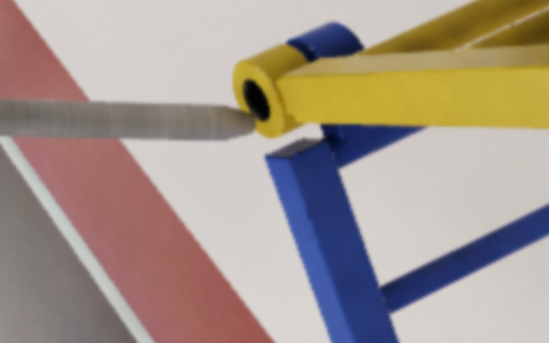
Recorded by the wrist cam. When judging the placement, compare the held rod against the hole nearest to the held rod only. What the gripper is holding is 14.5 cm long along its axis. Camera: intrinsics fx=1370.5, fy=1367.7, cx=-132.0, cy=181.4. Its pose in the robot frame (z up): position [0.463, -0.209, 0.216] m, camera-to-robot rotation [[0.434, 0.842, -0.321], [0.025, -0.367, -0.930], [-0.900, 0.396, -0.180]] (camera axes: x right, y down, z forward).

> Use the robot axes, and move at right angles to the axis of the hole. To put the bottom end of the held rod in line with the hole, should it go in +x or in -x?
-x
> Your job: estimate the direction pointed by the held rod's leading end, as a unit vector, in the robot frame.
[0.38, -0.16, -0.91]
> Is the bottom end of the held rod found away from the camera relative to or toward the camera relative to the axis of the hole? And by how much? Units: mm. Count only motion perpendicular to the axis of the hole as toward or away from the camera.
away, 0.7 mm
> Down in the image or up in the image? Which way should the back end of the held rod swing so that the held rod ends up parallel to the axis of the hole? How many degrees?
down, 24°
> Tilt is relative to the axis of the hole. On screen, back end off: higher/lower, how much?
Higher, 24°
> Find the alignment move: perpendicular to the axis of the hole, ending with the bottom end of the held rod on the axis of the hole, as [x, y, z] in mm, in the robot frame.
[-2.9, 1.5, 0.0]
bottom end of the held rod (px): [251, 123]
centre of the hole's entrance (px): [256, 100]
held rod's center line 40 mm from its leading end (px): [17, 117]
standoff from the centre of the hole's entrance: 2.2 mm
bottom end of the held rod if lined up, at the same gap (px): [244, 105]
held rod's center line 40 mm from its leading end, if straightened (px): [37, 221]
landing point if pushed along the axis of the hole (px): [262, 118]
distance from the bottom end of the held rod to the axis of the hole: 3.2 mm
